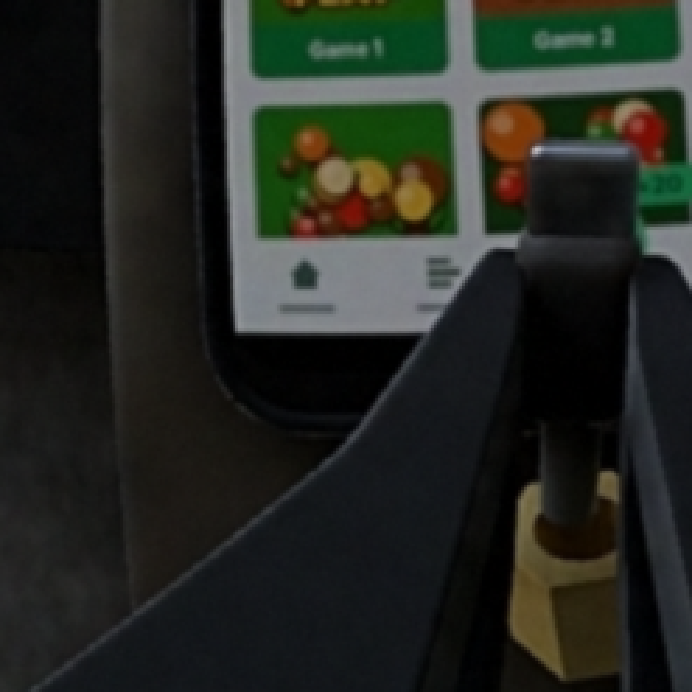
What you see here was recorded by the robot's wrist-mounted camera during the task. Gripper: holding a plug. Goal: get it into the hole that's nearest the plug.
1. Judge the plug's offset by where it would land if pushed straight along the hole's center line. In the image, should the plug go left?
No

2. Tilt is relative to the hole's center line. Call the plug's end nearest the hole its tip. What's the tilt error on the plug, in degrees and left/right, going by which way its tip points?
7° left

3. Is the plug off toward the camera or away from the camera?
toward the camera

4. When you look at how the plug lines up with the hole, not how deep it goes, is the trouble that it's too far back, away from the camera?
No

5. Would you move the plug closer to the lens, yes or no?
No
